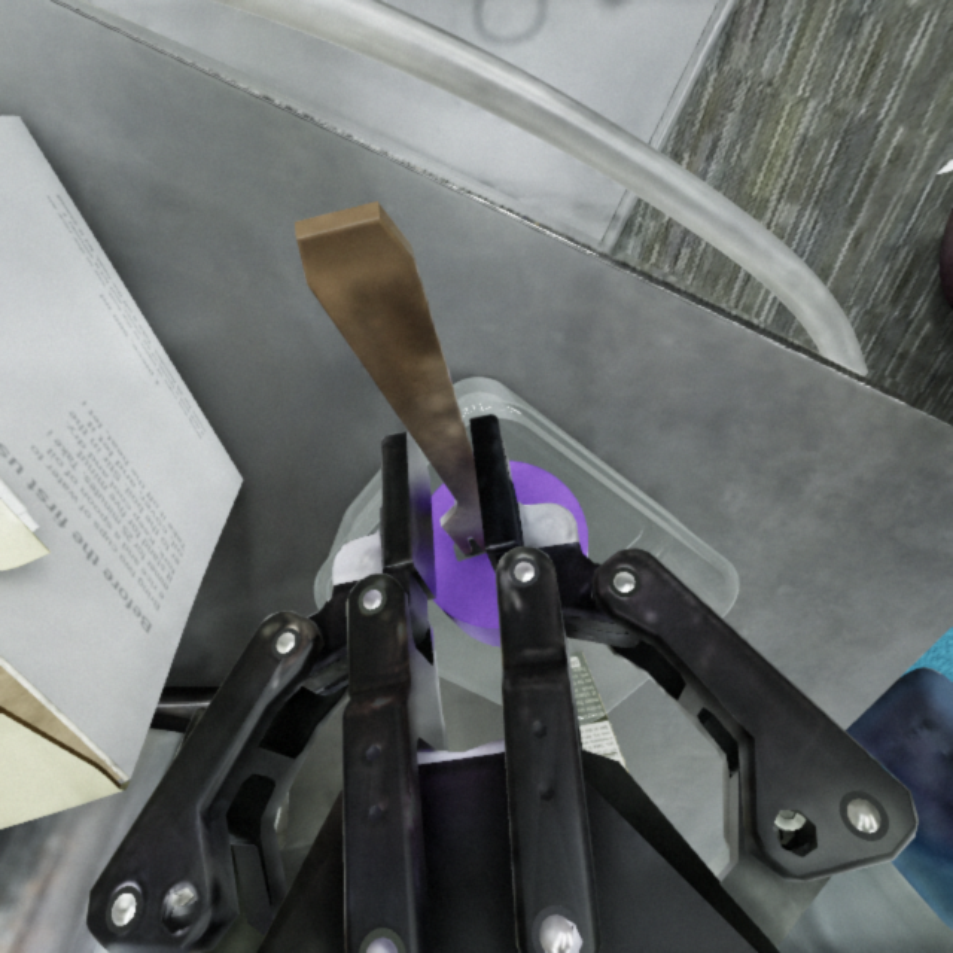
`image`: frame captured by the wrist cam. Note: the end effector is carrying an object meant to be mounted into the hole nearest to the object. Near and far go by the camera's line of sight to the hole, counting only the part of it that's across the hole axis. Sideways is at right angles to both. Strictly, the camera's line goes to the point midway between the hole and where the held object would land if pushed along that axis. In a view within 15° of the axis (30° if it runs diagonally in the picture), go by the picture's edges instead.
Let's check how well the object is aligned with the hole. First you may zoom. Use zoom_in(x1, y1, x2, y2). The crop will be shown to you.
zoom_in(370, 350, 600, 580)
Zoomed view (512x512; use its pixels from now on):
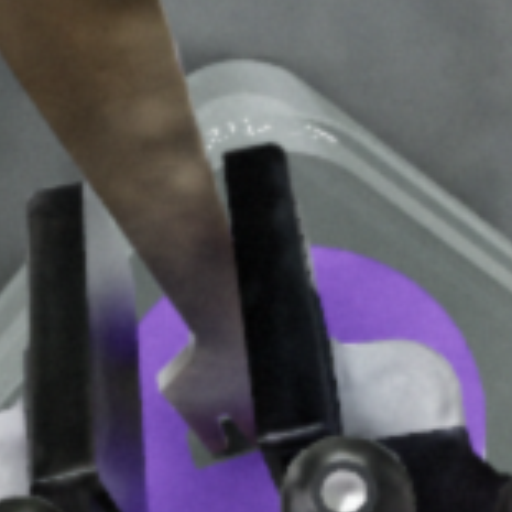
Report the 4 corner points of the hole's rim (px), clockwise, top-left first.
(203, 426), (359, 377), (370, 410), (213, 460)
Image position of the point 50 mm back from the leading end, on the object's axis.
(238, 349)
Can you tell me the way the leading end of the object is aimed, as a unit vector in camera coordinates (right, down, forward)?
[0.14, 0.33, 0.93]
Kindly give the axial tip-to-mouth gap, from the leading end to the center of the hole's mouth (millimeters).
4.5 mm
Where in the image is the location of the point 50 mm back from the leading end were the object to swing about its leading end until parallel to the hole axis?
(228, 314)
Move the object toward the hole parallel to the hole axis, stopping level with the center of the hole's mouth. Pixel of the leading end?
(282, 440)
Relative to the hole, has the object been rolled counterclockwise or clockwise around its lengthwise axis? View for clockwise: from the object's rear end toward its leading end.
clockwise
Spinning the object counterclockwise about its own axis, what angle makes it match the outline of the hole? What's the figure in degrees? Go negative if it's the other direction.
7
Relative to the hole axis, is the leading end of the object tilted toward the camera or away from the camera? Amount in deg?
away, 6°
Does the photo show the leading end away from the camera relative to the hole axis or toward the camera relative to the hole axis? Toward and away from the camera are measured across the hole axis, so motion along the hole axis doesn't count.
toward
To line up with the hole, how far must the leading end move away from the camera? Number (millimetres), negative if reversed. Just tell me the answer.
3.5
